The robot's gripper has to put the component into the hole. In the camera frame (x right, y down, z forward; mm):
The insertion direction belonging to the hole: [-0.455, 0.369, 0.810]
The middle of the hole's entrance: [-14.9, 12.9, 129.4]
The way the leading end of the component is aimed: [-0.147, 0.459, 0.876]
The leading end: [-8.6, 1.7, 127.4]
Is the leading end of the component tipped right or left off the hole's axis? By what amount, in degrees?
right, 19°
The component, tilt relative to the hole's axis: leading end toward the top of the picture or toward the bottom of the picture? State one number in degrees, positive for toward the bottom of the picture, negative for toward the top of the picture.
3
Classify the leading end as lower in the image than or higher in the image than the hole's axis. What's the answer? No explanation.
higher
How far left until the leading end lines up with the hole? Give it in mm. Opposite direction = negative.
2.7
